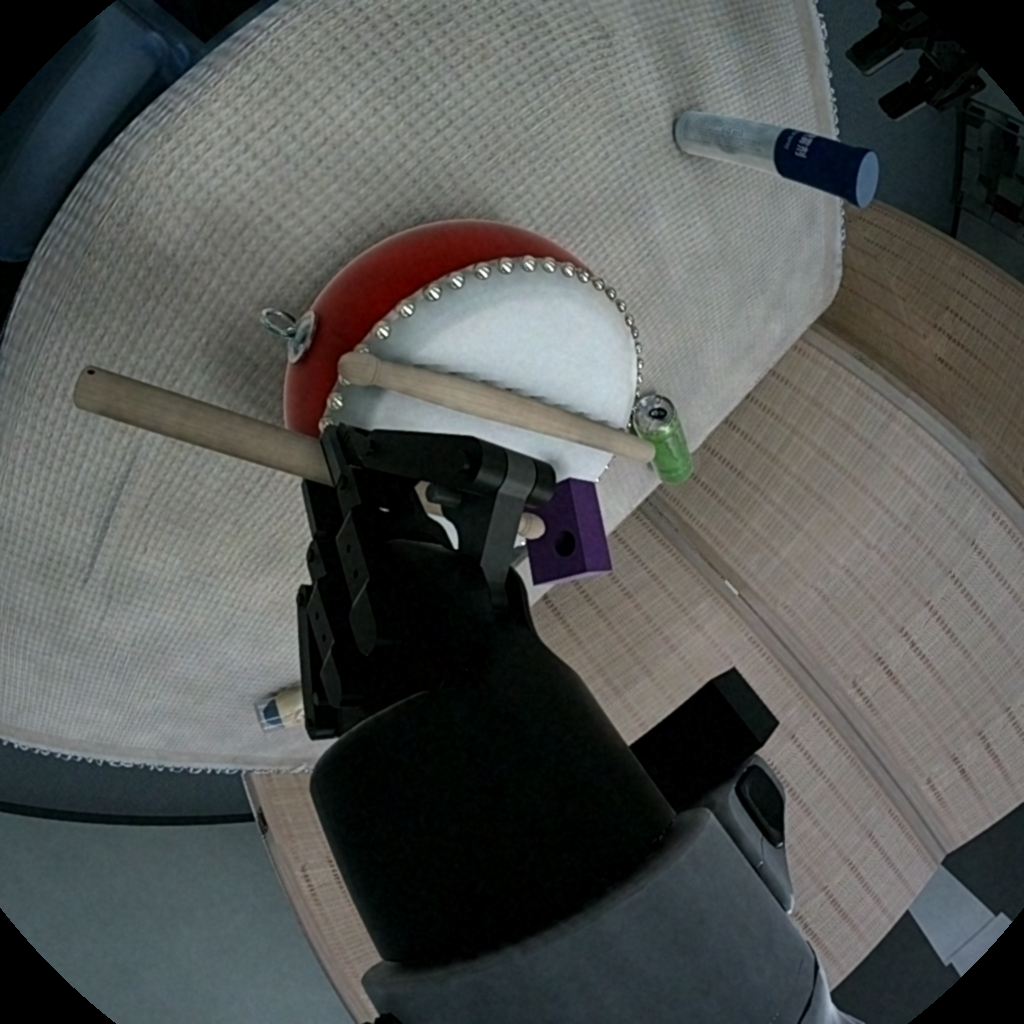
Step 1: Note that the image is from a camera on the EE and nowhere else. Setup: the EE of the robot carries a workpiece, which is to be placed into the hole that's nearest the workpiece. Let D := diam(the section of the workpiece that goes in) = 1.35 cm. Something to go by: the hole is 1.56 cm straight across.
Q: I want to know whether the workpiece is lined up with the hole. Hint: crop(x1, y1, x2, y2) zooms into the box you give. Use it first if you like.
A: crop(510, 490, 610, 590)
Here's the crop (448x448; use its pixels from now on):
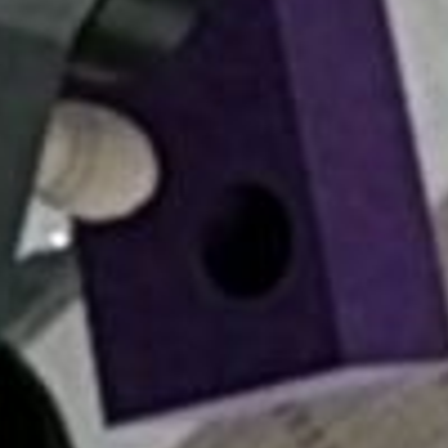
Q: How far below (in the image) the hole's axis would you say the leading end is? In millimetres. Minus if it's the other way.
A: -7.5
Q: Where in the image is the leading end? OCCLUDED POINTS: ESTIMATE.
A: [142, 178]
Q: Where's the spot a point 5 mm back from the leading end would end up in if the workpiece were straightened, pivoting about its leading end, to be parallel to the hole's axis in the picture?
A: [115, 177]
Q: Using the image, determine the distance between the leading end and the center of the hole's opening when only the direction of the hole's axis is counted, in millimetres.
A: 19.2 mm
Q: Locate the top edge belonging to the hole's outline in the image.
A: [246, 180]
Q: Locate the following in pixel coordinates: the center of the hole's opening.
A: [244, 240]
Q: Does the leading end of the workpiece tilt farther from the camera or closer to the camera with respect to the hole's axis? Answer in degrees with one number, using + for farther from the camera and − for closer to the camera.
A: -5
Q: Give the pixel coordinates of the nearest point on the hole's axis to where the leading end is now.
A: [147, 238]
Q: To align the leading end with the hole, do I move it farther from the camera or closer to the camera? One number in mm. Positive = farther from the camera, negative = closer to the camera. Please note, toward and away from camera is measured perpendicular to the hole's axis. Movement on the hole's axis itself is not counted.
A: -1.2
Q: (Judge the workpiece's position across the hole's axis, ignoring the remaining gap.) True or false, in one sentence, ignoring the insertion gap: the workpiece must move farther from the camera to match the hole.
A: False, it must not move farther from the camera.
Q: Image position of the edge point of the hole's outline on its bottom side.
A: [242, 299]
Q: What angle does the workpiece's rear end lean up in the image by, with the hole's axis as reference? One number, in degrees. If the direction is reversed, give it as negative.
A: 11
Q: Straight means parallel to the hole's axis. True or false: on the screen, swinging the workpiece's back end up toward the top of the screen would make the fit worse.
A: True
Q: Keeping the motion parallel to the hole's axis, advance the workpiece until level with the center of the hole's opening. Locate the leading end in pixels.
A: [239, 183]
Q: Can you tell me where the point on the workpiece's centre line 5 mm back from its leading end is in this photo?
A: [113, 169]
